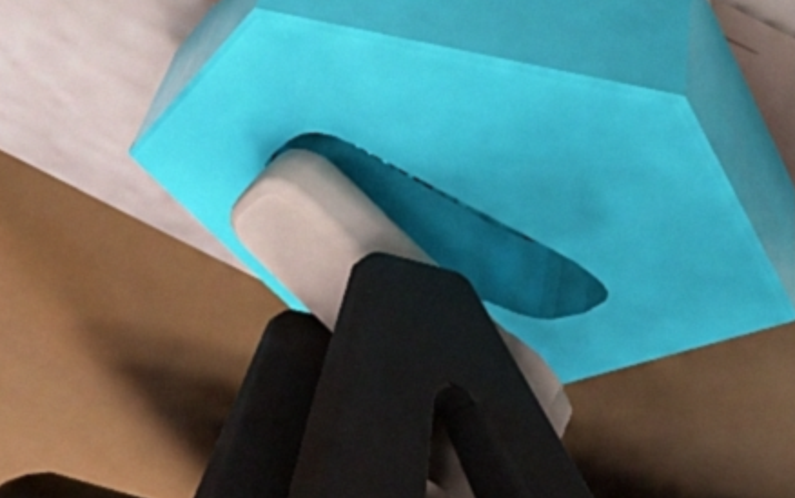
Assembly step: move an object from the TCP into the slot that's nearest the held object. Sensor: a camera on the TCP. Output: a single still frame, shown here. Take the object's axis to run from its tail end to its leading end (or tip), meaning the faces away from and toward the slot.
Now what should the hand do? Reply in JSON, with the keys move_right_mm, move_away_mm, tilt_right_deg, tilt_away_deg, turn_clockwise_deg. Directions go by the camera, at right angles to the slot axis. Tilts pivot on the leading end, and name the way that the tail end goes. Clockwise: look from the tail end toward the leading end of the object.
{"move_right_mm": 1.4, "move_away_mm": 0.9, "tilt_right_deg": 16, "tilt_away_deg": 11, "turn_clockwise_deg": 0}

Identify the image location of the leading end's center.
(412, 288)

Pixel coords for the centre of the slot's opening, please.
(437, 233)

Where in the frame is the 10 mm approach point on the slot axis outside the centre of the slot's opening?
(420, 305)

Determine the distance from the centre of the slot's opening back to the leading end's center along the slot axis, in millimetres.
8.6

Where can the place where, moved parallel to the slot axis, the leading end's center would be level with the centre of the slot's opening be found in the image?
(427, 227)
